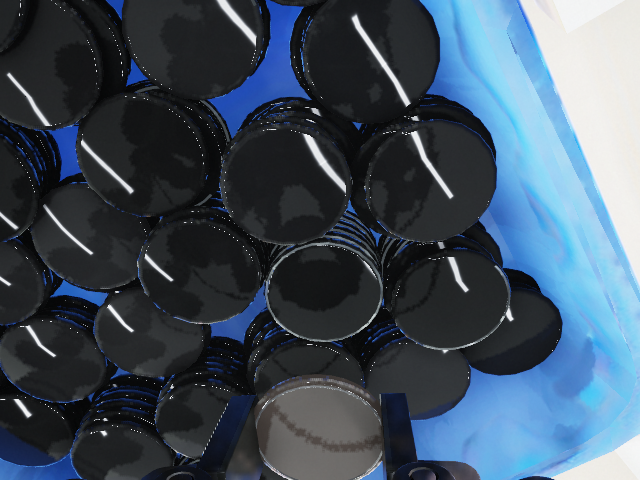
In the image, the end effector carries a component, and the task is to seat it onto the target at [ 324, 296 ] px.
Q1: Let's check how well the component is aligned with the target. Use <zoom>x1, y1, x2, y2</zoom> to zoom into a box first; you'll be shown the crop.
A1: <zoom>180, 140, 520, 480</zoom>
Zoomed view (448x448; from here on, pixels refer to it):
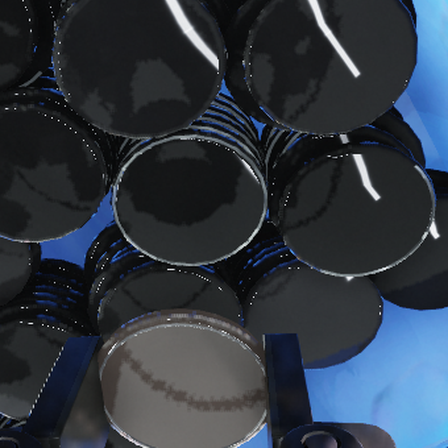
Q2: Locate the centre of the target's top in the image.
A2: (190, 206)
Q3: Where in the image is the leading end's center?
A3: (184, 380)
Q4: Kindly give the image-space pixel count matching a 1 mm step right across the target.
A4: 4.4
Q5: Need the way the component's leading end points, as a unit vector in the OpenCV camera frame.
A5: [0.07, -0.44, 0.89]
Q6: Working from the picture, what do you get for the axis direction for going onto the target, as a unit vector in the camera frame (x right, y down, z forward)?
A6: [-0.01, -0.47, 0.88]
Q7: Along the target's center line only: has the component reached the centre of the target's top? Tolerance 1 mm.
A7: no
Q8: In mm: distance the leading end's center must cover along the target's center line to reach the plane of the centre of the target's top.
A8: 36.2 mm
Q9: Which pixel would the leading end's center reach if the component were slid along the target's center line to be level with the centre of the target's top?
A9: (183, 268)
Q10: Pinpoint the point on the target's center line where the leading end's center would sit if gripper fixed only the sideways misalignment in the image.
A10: (192, 312)
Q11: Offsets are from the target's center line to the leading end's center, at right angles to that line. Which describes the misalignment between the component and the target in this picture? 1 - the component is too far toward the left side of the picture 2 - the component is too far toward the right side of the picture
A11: 1
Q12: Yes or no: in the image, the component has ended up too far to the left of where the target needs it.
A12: Yes
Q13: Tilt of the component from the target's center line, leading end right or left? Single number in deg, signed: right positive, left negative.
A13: +4
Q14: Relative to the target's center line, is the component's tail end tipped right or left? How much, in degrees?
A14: left, 4°
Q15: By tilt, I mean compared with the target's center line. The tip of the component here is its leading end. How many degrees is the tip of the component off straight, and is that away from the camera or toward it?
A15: 2°, away from the camera
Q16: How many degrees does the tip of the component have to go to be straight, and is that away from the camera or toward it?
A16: 2°, toward the camera
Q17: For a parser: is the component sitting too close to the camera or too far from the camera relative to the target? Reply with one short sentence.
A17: It is too far from the camera.
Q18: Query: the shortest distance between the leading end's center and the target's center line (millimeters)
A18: 17.6 mm
